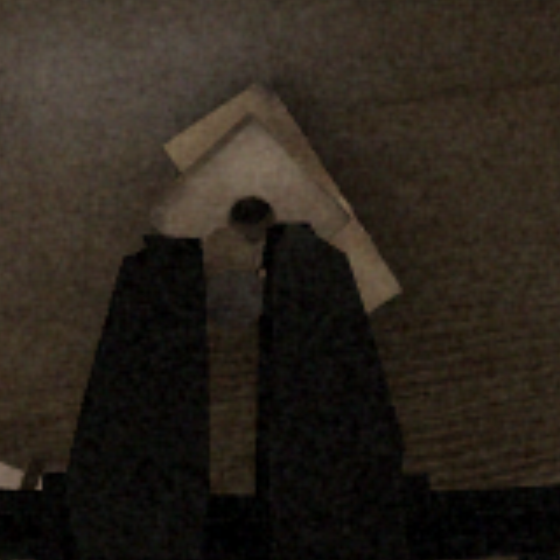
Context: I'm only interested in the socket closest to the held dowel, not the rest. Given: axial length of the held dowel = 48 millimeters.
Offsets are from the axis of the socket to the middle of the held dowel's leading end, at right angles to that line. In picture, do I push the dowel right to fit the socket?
Yes
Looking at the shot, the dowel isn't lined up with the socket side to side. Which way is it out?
Left
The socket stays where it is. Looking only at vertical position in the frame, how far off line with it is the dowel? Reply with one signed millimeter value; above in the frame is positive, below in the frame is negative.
-5.6 mm
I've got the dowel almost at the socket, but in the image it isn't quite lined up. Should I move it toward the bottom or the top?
top
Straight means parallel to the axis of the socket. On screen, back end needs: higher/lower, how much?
Lower, 4.2°
